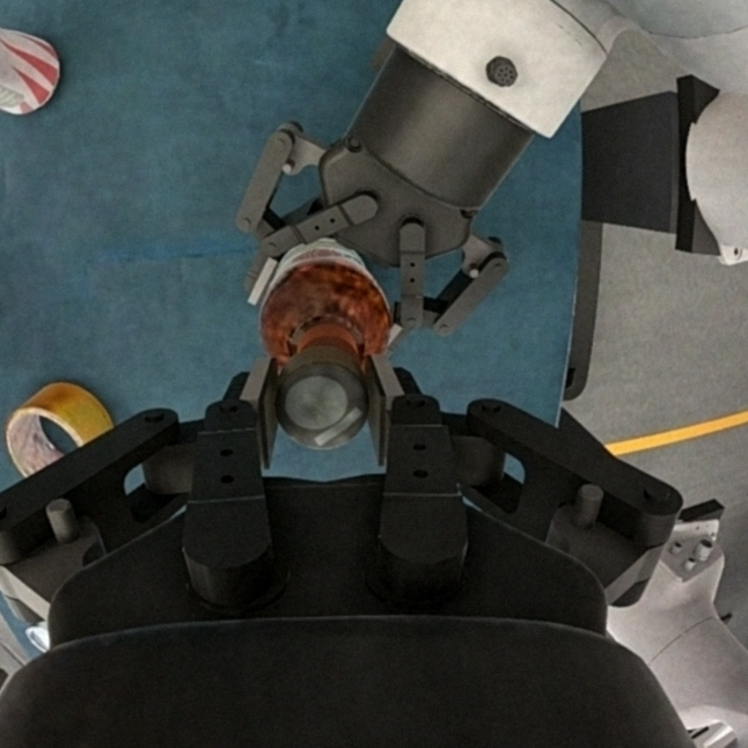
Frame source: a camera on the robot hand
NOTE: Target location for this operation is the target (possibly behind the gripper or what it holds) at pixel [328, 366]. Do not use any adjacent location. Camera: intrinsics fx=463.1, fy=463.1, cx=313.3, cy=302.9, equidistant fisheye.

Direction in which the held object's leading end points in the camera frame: [0.00, -0.14, 0.99]
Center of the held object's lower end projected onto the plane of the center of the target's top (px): [320, 365]
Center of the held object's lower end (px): [321, 389]
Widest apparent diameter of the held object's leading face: 90 px
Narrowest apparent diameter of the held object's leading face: 84 px

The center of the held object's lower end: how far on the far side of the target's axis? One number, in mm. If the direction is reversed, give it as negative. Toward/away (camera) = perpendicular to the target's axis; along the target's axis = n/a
-0.5
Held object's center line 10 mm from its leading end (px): [322, 399]
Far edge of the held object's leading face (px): [324, 430]
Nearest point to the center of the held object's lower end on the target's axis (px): [330, 390]
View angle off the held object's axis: 19°

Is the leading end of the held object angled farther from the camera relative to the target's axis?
Yes

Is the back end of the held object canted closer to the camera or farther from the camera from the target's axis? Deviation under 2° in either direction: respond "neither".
Closer
